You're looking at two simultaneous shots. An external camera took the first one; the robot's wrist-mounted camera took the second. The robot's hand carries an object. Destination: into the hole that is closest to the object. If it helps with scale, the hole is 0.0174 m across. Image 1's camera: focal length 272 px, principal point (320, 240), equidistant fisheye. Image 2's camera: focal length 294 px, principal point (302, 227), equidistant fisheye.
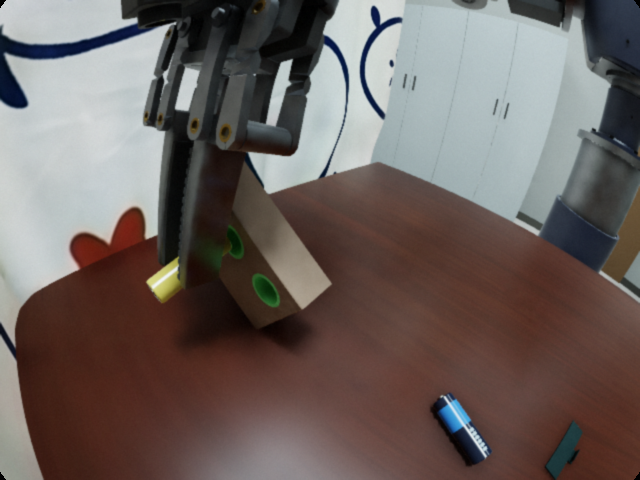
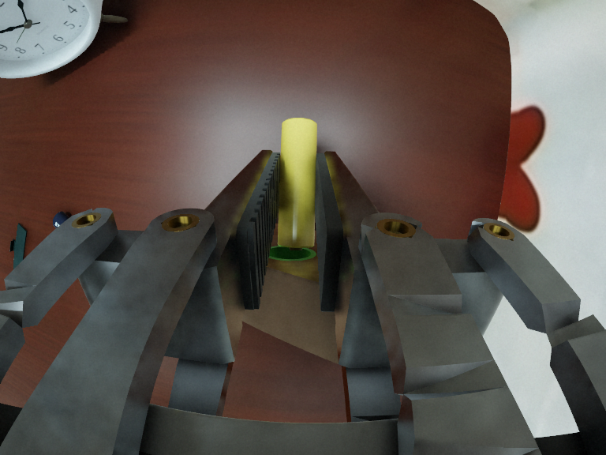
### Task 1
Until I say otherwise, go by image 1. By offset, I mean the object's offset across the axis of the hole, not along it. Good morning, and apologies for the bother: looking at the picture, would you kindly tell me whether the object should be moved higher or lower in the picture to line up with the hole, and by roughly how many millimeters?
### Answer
Lower, by 3.3 mm
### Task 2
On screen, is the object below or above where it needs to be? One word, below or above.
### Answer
above
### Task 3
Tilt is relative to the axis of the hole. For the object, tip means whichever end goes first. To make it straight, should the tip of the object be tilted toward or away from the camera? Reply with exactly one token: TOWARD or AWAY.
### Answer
AWAY
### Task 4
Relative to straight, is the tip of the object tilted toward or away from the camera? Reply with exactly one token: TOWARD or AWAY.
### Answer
TOWARD
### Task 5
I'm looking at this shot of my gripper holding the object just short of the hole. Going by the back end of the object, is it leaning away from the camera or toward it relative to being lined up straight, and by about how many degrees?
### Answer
Away from the camera, 6°
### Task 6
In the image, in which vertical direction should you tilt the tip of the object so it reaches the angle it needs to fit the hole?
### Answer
Down
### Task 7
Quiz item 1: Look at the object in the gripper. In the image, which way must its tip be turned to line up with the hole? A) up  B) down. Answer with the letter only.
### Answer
B
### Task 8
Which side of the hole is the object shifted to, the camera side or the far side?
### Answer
The far side, 0.8 mm.
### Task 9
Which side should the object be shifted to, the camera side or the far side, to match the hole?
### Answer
The camera side, 0.8 mm.
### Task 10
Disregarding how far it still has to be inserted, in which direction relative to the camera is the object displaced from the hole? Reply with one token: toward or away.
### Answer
away
